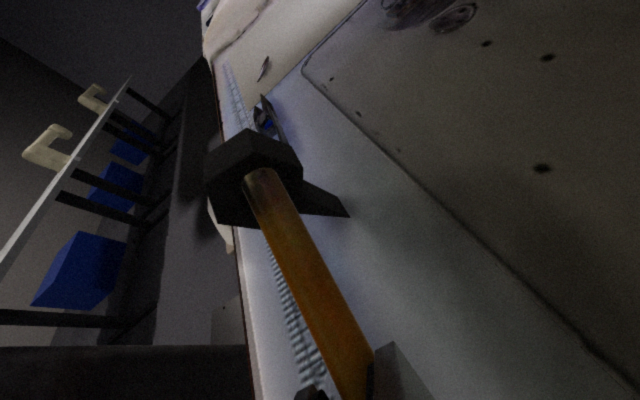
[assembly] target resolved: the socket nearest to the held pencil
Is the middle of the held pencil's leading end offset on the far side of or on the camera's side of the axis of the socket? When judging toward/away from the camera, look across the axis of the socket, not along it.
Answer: camera's side
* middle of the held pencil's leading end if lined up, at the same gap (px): (262, 204)
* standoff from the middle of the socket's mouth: 4.1 mm
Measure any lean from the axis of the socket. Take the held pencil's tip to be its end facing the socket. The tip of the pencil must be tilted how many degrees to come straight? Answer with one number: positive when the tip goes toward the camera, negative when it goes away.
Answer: -17°
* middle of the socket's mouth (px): (260, 197)
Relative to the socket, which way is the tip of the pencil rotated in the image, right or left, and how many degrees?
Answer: Left, 9 degrees
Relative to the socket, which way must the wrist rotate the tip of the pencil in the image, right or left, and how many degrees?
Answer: Right, 9 degrees
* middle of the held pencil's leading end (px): (257, 177)
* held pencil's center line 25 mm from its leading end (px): (292, 245)
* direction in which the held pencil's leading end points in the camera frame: [-0.49, -0.78, 0.39]
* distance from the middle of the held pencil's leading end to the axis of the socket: 12.0 mm
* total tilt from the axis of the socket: 19°
